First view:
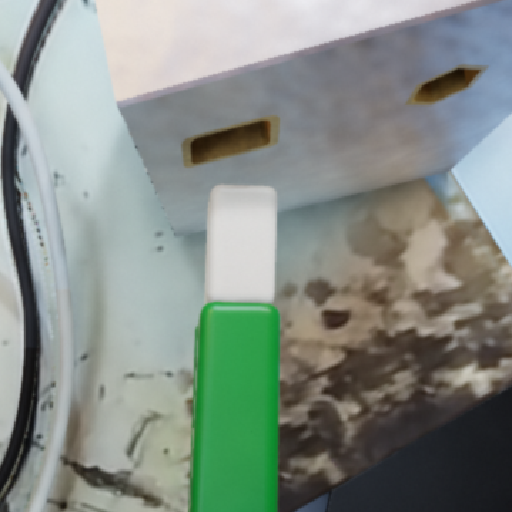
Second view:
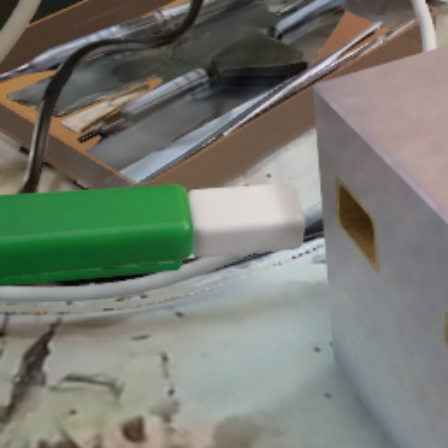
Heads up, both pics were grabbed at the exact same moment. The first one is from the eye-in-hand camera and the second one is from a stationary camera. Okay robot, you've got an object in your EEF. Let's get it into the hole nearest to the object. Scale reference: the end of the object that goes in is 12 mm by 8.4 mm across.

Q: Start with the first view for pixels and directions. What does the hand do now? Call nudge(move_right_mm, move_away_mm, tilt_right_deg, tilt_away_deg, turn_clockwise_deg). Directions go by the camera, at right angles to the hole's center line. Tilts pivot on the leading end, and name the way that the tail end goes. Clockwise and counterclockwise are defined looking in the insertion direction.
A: nudge(-0.3, 5.3, 12, 9, -7)
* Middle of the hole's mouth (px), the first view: [230, 142]
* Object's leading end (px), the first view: [241, 193]
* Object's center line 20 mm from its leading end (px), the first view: [237, 327]
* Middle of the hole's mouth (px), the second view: [356, 222]
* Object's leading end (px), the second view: [299, 215]
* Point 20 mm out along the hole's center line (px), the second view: [243, 262]
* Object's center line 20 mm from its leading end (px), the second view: [171, 225]
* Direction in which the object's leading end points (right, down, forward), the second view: [0.97, -0.08, 0.25]
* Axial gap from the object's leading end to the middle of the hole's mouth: 10 mm
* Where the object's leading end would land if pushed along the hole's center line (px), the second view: [354, 196]
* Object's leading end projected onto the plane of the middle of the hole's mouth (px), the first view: [228, 127]
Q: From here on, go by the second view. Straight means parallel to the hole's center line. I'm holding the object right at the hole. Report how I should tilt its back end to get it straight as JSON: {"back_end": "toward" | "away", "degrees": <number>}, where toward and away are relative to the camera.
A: {"back_end": "toward", "degrees": 5}
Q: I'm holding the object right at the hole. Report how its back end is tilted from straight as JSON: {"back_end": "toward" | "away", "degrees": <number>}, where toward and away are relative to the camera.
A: {"back_end": "away", "degrees": 5}
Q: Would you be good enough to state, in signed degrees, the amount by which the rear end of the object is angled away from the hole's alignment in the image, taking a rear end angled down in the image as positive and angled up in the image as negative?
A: -14°
